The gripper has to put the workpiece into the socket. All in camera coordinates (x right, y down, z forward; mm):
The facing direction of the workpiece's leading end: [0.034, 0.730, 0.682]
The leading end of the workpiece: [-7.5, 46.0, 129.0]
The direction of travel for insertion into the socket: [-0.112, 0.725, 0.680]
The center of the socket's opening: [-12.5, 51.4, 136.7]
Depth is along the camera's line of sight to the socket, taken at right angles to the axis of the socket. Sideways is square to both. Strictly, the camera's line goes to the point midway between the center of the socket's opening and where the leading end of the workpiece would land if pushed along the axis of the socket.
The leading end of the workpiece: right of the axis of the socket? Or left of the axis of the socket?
right

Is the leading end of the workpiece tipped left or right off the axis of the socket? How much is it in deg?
right, 8°

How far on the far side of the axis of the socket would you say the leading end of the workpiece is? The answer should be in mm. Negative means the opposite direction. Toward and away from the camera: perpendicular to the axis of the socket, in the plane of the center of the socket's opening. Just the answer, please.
-1.6
